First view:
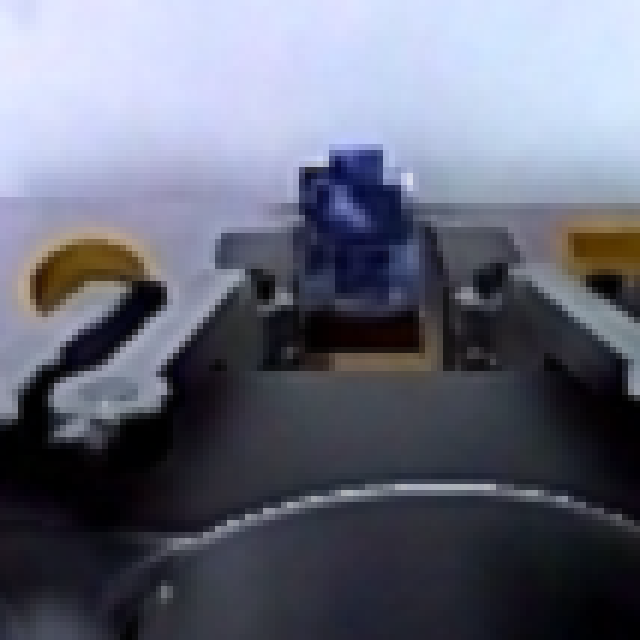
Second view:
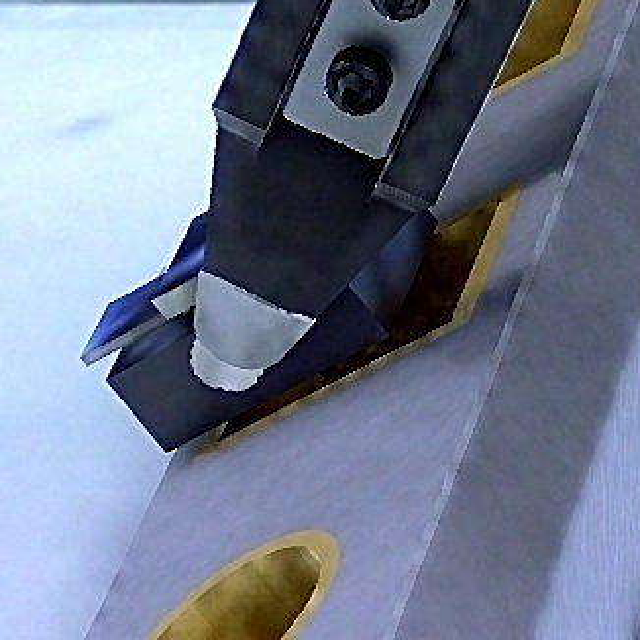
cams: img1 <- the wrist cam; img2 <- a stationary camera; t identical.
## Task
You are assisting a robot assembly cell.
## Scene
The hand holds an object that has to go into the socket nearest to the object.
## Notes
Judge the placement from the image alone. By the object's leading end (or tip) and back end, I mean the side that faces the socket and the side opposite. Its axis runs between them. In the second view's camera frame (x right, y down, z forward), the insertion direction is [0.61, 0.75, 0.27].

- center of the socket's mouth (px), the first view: (364, 290)
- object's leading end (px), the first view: (356, 260)
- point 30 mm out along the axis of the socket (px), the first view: (372, 163)
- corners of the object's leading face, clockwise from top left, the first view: (299, 203), (408, 204), (417, 322), (299, 321)
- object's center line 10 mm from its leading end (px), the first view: (359, 221)
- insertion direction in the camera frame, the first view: [-0.03, 0.75, 0.66]
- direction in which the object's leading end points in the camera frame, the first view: [-0.03, 0.75, 0.66]
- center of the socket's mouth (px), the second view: (359, 319)
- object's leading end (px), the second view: (302, 337)
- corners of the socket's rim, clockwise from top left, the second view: (275, 318), (500, 198), (450, 321), (218, 441)
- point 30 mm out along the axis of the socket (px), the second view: (155, 69)
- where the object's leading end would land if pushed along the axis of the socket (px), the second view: (313, 350)
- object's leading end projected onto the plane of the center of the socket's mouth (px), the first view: (356, 267)
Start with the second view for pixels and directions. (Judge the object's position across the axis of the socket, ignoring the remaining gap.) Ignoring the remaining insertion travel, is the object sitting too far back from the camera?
Yes.
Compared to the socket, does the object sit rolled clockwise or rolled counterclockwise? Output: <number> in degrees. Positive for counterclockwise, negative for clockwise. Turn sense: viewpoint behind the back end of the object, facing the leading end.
1
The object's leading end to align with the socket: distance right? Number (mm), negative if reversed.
4.9
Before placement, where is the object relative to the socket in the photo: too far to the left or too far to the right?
It's too far to the left.
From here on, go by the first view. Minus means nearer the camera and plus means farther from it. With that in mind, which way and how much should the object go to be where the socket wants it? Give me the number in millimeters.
-4.9 mm
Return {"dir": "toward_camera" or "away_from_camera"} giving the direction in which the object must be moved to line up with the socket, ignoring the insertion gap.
{"dir": "toward_camera"}
